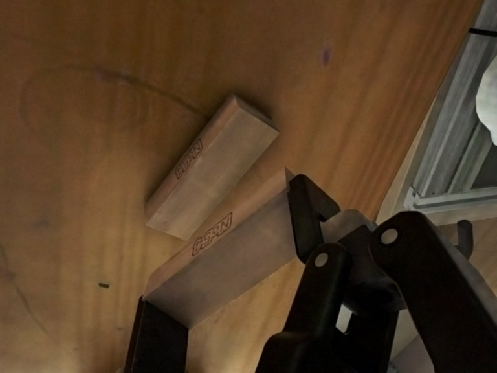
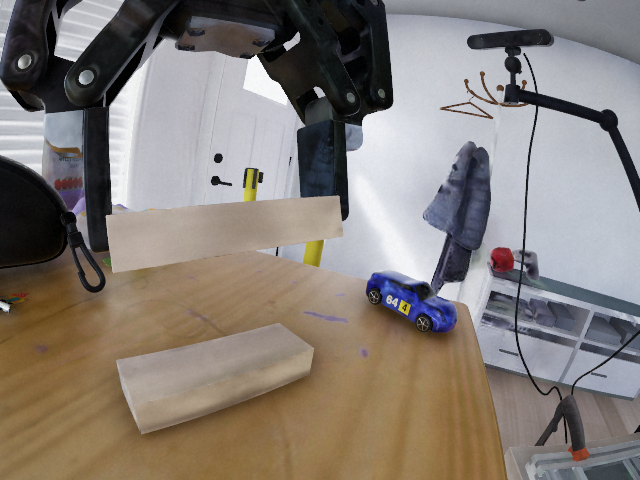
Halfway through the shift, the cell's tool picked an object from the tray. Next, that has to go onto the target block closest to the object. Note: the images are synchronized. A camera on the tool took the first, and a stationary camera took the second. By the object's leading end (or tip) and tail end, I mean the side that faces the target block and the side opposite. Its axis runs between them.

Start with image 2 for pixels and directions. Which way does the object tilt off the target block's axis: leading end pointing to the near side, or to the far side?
near side
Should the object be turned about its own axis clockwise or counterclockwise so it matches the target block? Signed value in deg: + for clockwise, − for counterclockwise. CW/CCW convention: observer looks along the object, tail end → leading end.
-7
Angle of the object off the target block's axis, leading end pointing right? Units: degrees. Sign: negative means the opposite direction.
12
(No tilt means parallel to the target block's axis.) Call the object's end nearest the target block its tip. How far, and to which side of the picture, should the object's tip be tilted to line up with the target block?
12° to the left
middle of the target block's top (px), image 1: (210, 180)
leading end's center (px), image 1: (233, 243)
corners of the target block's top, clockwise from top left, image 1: (239, 105), (281, 132), (186, 241), (144, 225)
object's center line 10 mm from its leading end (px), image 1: (232, 260)
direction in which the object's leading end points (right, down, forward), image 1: [0.03, -0.52, 0.85]
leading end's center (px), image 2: (230, 250)
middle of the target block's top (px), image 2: (220, 357)
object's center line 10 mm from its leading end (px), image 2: (226, 219)
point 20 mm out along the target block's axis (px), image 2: (221, 311)
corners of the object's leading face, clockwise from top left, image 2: (114, 265), (304, 236), (343, 236), (112, 273)
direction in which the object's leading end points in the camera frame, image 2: [0.10, 0.99, 0.08]
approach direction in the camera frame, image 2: [-0.16, 0.96, 0.23]
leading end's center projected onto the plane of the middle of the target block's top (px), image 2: (225, 358)
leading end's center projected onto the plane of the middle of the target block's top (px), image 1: (214, 179)
